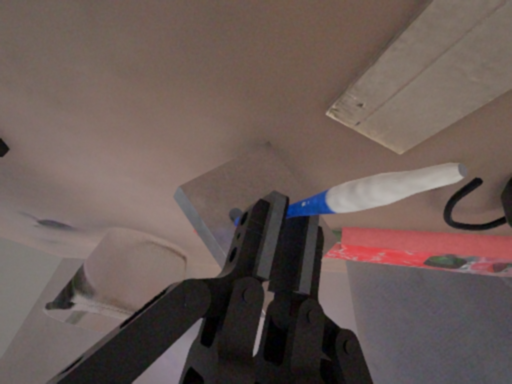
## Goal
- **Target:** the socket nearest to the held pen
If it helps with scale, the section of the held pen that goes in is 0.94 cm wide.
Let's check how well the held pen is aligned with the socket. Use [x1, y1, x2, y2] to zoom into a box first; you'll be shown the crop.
[190, 180, 290, 280]
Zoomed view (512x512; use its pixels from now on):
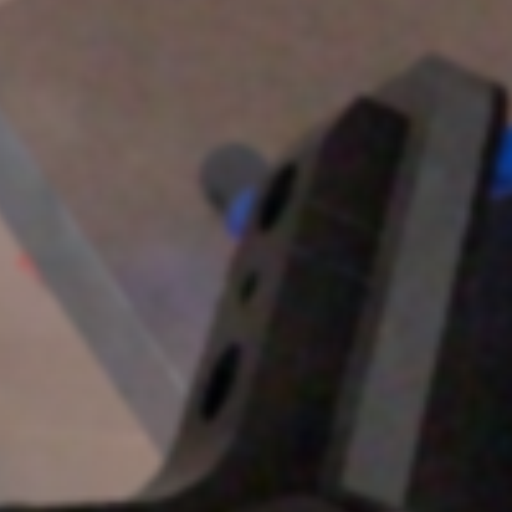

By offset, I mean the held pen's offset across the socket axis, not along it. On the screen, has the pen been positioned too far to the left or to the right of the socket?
It has been positioned too far to the left.

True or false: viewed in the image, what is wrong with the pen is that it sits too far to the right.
False

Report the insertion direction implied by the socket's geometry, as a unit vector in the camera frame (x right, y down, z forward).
[-0.45, 0.35, 0.82]

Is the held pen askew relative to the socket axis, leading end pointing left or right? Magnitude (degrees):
Unclear from this view: probably between 7° left and 24° right. A closer look or another angle would help.

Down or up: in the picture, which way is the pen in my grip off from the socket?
down

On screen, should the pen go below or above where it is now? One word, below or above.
above

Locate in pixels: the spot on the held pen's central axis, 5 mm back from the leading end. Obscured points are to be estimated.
(240, 223)

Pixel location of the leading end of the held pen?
(229, 225)

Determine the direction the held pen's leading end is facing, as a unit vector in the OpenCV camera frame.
[-0.39, 0.18, 0.90]

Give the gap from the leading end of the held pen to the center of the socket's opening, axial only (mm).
3.2 mm

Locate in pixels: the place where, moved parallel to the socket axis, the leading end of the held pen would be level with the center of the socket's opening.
(221, 231)

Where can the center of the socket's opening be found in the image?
(237, 181)

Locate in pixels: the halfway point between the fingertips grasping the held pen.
(478, 206)

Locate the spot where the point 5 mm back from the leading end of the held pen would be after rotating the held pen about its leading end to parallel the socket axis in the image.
(242, 216)

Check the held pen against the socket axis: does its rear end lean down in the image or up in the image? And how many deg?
Hard to tell from this view: probably between 8° up and 22° down. A closer look or another angle would help.
